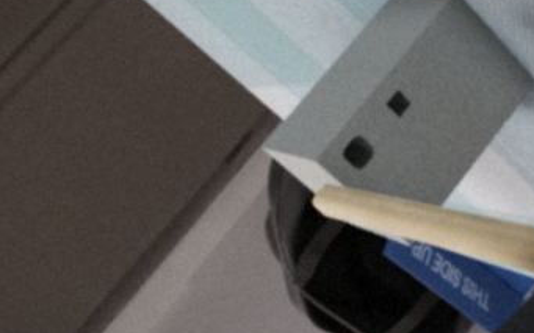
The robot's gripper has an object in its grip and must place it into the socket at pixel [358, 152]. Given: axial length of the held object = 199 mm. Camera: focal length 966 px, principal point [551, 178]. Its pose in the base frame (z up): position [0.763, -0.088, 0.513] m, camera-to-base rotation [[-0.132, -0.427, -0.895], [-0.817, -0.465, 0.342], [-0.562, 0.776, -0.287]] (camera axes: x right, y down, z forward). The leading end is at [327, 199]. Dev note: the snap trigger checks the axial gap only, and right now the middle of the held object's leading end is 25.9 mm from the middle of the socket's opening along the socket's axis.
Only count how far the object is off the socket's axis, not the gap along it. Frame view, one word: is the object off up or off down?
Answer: down
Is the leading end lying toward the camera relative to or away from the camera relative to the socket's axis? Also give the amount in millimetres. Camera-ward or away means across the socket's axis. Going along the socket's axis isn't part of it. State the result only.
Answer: toward, 15.2 mm
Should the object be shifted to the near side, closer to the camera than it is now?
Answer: No
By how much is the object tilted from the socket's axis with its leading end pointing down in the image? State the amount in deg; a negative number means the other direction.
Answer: 2.1
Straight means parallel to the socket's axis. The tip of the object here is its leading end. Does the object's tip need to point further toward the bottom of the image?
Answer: No
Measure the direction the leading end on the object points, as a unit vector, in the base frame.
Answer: [-0.64, 0.77, 0.02]
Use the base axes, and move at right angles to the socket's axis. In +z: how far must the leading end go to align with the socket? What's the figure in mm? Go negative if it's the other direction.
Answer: -16.8
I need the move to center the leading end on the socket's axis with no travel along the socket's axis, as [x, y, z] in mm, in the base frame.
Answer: [-7.2, -5.5, -16.8]
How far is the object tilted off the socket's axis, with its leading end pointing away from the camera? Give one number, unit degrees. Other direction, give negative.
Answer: 1.9
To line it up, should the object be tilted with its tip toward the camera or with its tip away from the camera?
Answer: Tilt it 1.9° with its tip toward the camera.
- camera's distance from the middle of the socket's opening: 22.7 cm
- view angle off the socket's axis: 24.1 deg
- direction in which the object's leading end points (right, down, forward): [-0.55, -0.07, 0.83]
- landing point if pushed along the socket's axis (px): [283, 184]
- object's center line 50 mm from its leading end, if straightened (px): [448, 240]
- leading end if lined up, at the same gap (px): [409, 163]
